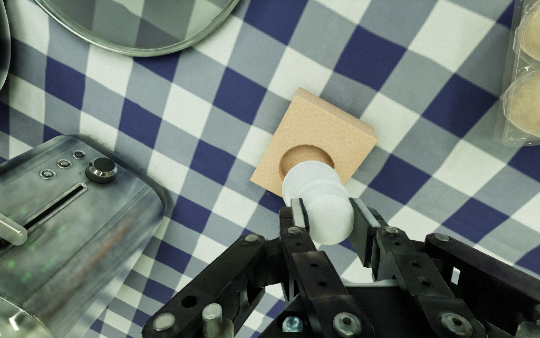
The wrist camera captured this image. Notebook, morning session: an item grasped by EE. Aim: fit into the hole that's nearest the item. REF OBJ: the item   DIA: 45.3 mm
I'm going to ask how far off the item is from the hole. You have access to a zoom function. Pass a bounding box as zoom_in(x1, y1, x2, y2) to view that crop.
zoom_in(170, 30, 420, 280)
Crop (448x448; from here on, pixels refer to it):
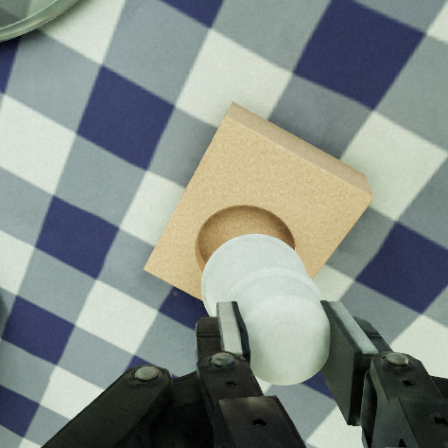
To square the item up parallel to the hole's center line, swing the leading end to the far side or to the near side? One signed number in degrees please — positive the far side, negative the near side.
-17
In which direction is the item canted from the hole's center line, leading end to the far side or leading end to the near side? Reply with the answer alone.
far side
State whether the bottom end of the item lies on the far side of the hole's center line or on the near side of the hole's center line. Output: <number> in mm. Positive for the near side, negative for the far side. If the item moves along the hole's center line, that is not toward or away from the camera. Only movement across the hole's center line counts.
3.3
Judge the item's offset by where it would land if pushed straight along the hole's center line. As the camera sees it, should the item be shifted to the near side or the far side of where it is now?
the far side
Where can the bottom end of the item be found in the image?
(253, 285)
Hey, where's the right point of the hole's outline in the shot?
(295, 259)
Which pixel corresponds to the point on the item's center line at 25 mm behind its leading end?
(262, 301)
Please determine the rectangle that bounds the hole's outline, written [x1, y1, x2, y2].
[194, 204, 295, 295]
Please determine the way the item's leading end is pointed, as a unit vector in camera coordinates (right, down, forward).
[0.00, -0.17, 0.99]
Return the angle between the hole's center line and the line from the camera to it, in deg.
27
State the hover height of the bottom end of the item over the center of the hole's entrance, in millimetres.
37.3
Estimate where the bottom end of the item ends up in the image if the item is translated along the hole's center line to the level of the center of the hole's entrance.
(258, 247)
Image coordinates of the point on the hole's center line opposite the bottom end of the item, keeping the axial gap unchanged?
(238, 290)
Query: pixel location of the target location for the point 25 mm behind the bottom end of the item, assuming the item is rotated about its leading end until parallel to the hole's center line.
(249, 318)
